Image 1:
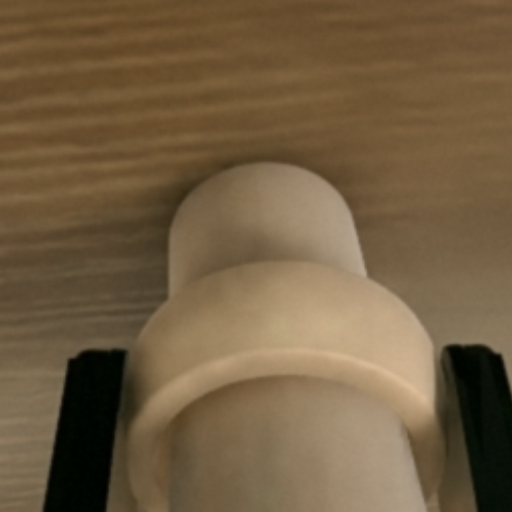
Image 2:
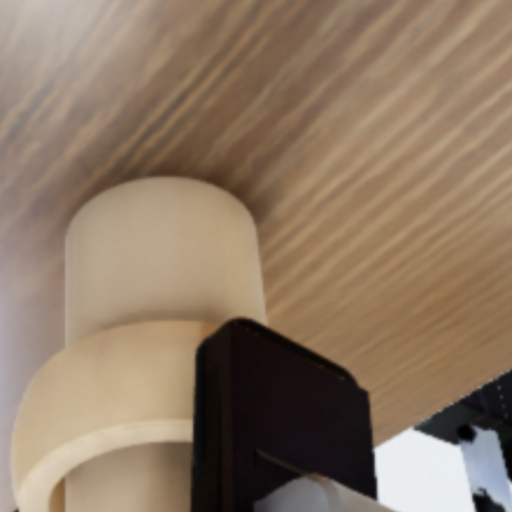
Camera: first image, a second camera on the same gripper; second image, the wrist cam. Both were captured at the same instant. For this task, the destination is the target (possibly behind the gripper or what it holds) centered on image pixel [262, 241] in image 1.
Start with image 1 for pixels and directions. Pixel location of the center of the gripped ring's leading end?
(282, 371)
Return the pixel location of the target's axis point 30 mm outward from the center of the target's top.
(278, 372)
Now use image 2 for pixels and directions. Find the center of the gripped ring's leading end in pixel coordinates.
(166, 411)
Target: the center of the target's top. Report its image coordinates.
(160, 245)
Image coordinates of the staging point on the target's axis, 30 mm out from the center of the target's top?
(170, 413)
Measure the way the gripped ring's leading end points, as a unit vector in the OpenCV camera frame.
[-0.01, -0.83, 0.55]
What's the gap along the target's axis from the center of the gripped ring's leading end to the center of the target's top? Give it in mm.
29 mm
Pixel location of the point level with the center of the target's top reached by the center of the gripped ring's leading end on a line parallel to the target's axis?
(156, 246)
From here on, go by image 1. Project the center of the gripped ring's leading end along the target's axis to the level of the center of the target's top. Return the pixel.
(265, 242)
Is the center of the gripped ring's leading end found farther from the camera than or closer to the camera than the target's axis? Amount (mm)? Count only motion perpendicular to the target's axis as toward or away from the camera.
0 mm
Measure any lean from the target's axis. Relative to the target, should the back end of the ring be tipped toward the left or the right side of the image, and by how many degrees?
Toward the right side, 4 degrees
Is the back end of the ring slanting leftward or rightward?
It slants leftward.
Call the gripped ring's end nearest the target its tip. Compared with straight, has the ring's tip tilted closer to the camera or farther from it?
Closer to the camera.
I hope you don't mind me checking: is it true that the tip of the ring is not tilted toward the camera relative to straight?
No
